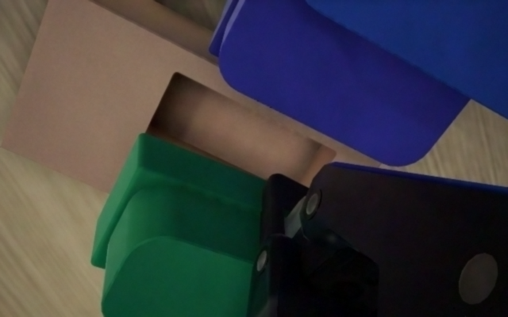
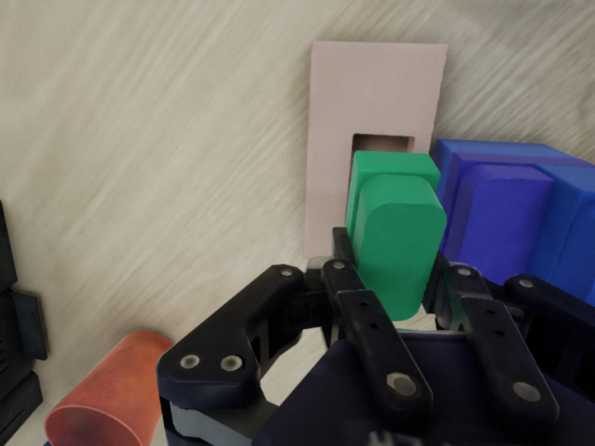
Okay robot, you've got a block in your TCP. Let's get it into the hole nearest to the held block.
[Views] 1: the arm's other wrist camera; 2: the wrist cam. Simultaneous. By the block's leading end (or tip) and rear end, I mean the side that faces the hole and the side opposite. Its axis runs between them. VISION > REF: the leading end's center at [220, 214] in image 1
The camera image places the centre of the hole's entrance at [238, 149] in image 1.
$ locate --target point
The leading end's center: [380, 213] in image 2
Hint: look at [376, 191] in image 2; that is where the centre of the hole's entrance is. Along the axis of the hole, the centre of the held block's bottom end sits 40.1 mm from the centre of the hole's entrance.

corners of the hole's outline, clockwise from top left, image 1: [175, 70], [338, 152], [292, 217], [137, 147]
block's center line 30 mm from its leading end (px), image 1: [234, 286]
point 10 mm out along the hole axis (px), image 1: [236, 163]
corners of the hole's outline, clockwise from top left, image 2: [352, 133], [415, 136], [398, 243], [343, 238]
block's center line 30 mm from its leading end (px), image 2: [390, 254]
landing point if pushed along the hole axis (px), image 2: [374, 186]
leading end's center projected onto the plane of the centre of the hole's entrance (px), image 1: [229, 149]
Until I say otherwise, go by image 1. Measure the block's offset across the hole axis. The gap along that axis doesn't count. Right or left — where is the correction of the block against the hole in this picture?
Right
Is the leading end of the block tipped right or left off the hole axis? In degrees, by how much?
left, 11 degrees
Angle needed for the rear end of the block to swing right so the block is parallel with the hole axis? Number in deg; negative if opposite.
-11
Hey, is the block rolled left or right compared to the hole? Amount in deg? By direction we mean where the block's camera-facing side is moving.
right, 1 degree
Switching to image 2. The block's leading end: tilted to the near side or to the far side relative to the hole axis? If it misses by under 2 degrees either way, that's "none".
near side
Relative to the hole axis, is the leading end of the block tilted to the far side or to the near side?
near side
